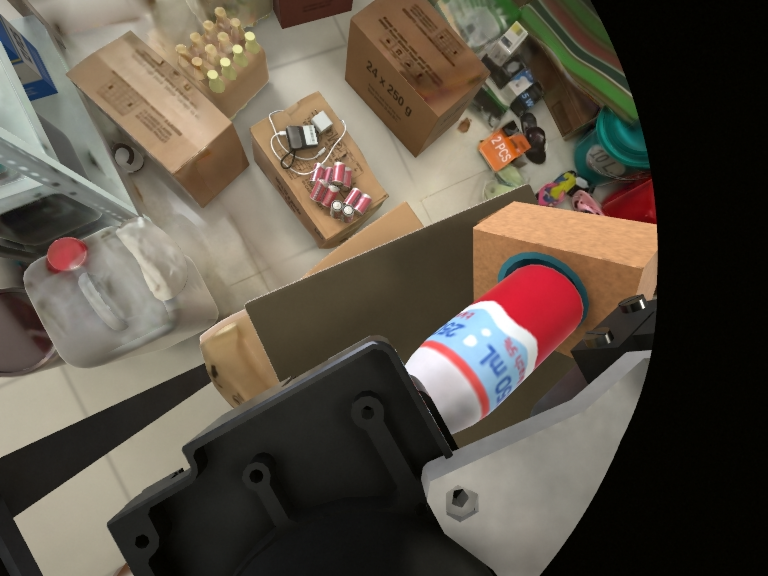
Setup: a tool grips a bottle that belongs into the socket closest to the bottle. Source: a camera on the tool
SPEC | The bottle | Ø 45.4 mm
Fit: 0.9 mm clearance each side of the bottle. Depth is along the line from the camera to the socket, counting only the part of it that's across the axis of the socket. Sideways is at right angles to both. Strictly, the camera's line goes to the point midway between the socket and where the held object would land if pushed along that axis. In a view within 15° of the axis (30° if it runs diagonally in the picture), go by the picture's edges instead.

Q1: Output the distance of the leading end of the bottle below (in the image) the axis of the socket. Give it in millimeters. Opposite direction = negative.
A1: 3.9
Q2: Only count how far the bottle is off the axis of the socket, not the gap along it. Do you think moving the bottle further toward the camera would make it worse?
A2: Yes
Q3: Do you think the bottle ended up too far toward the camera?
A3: Yes
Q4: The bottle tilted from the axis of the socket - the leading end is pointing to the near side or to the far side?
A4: Near side
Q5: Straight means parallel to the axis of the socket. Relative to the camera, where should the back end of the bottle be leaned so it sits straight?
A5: Toward the camera
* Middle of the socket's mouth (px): [538, 294]
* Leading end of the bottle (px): [546, 296]
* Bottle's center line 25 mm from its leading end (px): [520, 319]
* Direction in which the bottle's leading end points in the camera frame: [0.76, -0.49, 0.42]
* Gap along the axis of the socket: 2.5 mm
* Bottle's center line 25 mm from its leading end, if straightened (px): [524, 318]
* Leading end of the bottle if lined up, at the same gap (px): [536, 296]
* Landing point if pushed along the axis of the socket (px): [548, 294]
